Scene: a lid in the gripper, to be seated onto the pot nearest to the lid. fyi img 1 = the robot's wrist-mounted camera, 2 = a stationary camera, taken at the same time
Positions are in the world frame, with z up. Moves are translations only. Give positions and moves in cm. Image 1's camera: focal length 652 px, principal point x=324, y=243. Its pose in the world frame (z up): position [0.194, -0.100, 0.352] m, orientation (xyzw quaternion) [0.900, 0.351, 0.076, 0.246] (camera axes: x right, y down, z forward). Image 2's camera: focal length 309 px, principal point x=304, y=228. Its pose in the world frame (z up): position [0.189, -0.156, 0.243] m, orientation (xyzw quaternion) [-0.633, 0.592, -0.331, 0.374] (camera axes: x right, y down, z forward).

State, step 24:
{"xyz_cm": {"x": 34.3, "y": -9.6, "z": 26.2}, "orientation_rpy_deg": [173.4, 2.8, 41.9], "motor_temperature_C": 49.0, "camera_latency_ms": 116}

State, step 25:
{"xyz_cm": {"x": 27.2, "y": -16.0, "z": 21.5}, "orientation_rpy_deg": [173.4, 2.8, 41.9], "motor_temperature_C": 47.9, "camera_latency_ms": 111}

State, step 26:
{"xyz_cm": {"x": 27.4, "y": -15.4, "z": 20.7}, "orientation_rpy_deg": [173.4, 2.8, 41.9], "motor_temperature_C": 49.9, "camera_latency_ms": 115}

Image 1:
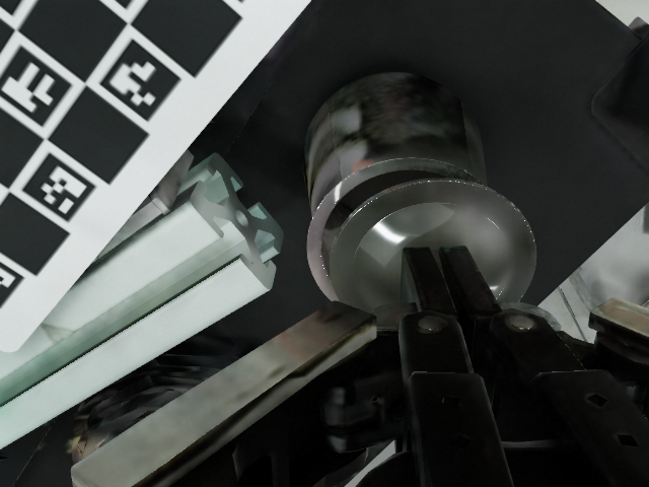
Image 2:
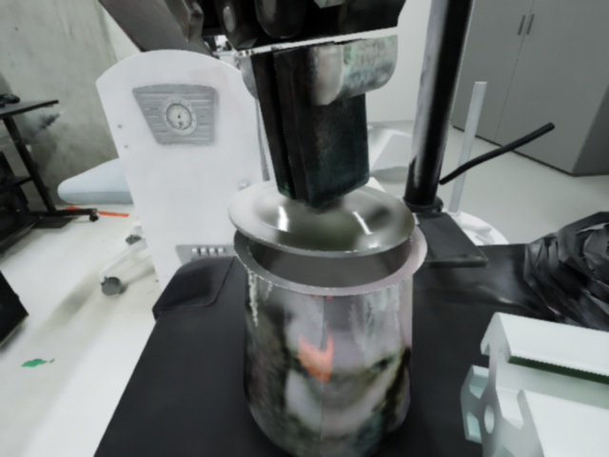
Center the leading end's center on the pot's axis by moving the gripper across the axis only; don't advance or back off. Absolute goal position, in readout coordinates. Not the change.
{"x": 26.7, "y": -15.7, "z": 20.7}

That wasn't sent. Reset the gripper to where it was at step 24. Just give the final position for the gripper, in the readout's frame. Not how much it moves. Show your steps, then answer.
Now at {"x": 27.4, "y": -15.4, "z": 20.7}
Move by {"x": 6.9, "y": 5.8, "z": 5.5}
x: 27.4 + 6.9 = 34.3
y: -15.4 + 5.8 = -9.6
z: 20.7 + 5.5 = 26.2
Answer: {"x": 34.3, "y": -9.6, "z": 26.2}

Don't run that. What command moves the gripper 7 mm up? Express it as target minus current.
{"x": 0.0, "y": 0.0, "z": 0.7}
